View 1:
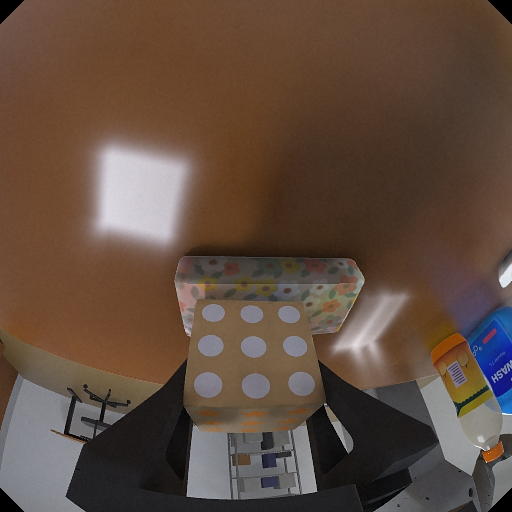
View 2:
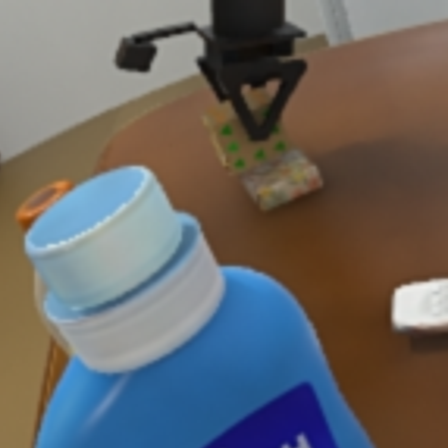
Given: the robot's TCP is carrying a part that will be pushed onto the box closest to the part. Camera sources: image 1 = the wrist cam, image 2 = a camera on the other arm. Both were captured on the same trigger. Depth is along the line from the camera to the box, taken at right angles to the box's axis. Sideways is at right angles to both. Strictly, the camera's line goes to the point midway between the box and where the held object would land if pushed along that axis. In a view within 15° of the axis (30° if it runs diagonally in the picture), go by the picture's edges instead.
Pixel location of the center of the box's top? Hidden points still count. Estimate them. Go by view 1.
(271, 313)
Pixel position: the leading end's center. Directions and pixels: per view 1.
(247, 330)
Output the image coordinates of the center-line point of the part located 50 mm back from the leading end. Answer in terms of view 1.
(250, 414)
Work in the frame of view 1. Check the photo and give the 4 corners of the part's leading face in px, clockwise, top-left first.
(196, 297), (303, 300), (284, 353), (203, 351)
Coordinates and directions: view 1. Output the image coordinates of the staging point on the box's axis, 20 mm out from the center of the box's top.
(276, 342)
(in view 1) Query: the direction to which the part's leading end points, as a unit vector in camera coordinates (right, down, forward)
[-0.05, -0.61, 0.79]
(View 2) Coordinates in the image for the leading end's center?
(255, 154)
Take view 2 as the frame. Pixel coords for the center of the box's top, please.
(270, 160)
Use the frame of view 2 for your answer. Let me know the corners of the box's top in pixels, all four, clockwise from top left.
(227, 156), (282, 131), (317, 167), (256, 194)
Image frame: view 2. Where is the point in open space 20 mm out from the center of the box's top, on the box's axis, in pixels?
(263, 143)
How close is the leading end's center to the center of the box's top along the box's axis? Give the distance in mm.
6.2 mm
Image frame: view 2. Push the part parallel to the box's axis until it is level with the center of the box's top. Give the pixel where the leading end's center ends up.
(257, 159)
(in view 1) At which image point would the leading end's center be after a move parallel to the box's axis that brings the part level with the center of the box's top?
(246, 322)
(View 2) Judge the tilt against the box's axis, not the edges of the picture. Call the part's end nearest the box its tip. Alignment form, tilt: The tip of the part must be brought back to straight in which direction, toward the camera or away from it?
The tip must be brought back 2° away from the camera.
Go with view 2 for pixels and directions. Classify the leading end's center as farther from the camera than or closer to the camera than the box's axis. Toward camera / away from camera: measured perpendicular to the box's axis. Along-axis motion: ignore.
Farther
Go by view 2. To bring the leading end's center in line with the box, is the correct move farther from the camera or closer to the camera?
Closer
